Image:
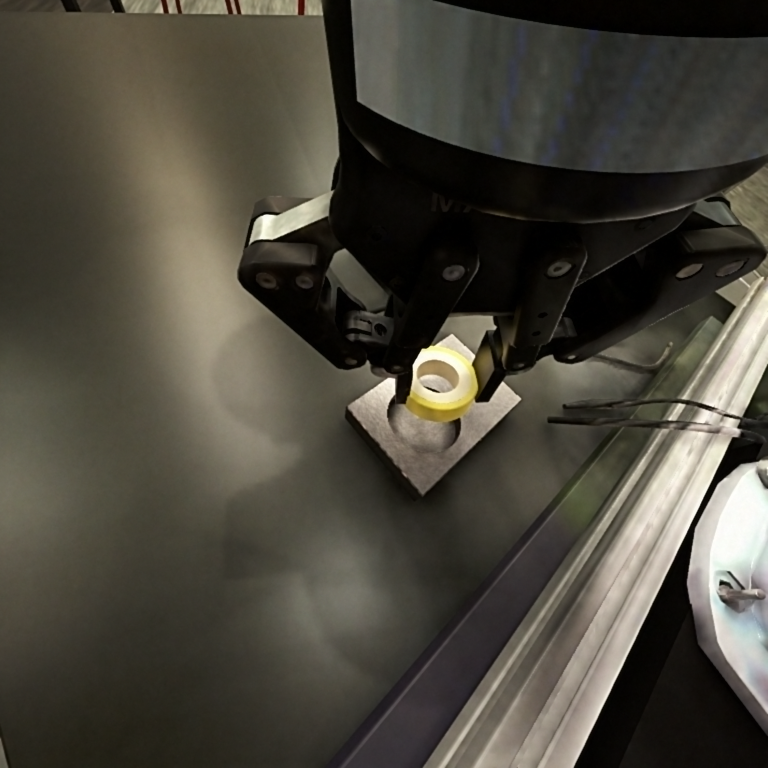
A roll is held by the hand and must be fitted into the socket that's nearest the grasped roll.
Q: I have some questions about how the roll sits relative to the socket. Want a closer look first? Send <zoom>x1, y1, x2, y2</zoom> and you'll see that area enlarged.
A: <zoom>350, 330, 500, 480</zoom>
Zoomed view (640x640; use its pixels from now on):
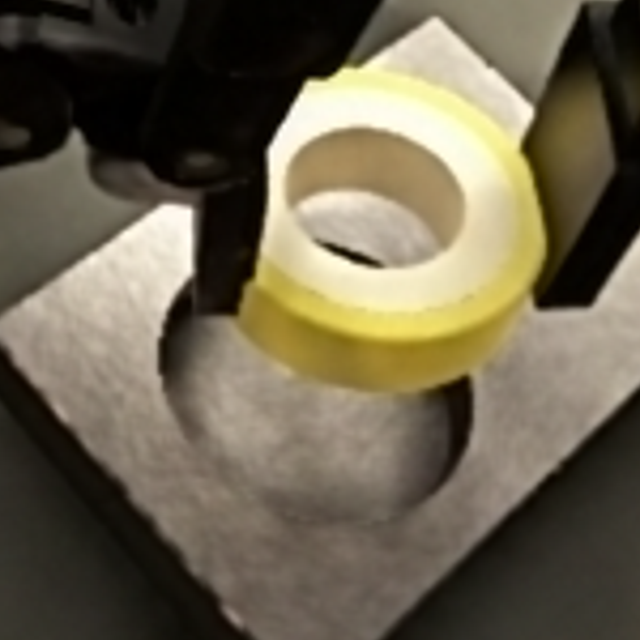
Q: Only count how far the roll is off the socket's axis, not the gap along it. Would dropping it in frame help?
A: Yes
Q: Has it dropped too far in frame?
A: No
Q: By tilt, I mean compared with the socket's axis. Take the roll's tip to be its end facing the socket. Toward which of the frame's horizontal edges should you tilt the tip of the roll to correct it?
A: Toward the top edge
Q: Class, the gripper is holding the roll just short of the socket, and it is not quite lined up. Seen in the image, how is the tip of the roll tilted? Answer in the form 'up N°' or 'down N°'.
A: down 3°
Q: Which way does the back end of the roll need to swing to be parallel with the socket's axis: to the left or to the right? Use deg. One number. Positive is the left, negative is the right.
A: -8
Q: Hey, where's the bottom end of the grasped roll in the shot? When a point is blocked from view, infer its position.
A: [358, 257]
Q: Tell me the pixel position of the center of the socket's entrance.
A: [317, 373]
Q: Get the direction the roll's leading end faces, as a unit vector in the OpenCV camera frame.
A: [-0.02, 0.53, 0.85]
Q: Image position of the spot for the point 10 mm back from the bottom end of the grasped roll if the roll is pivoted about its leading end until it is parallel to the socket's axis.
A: [382, 221]
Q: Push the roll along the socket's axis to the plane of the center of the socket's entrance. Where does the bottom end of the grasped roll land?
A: [327, 306]
